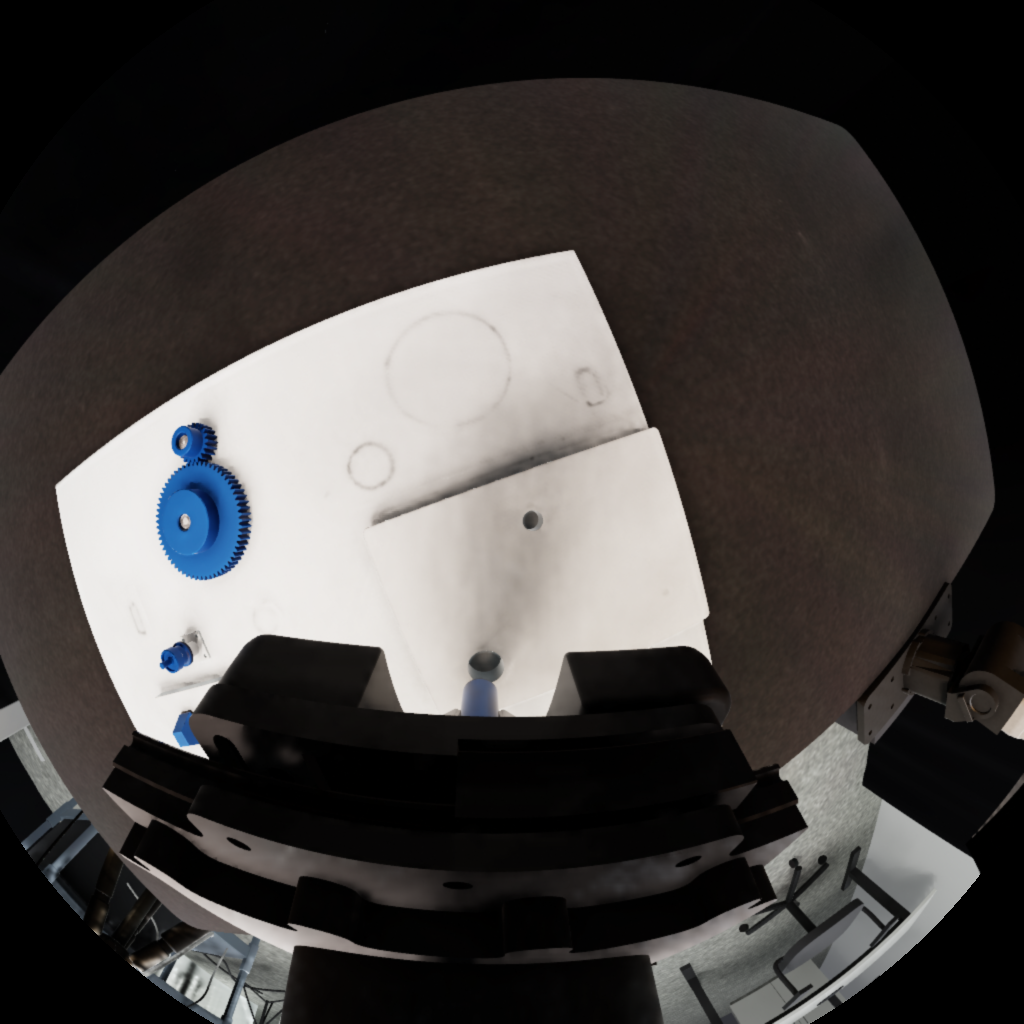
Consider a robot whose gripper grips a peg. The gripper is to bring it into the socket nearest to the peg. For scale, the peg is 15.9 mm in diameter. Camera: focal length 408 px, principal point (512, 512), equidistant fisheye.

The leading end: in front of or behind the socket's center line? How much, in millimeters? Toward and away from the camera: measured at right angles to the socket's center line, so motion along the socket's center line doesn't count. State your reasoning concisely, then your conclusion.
Leading end at (480, 693), socket at (485, 667)
Gap along the axis ≈ 12.1 mm
Pushed straight in, it lands at (478, 682)
Its miss has a component of 14.1 px away from the viewer
Scale that way ≈ 1.86 px/mm
Offset = 14.1 / 1.86 = 7.6 mm
=> Behind, 7.6 mm

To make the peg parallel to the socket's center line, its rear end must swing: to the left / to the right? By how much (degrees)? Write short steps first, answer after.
Leading end at (480, 693)
20 mm back along its center line: (479, 713)
If it were straight, that would be at (482, 714)
The difference has a component of 2.9 px to the left
At about 2.45 px/mm, that's 2.9 / 2.45 = 1.2 mm
Its rear end leans asin(1.2 / 20) = 3° that way, so its leading end points to the right
=> Right, 3°
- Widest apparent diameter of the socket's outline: 36 px
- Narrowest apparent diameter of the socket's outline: 32 px
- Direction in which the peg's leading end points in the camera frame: [-0.06, 0.00, 1.00]
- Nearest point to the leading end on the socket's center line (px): (487, 677)
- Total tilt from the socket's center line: 4°
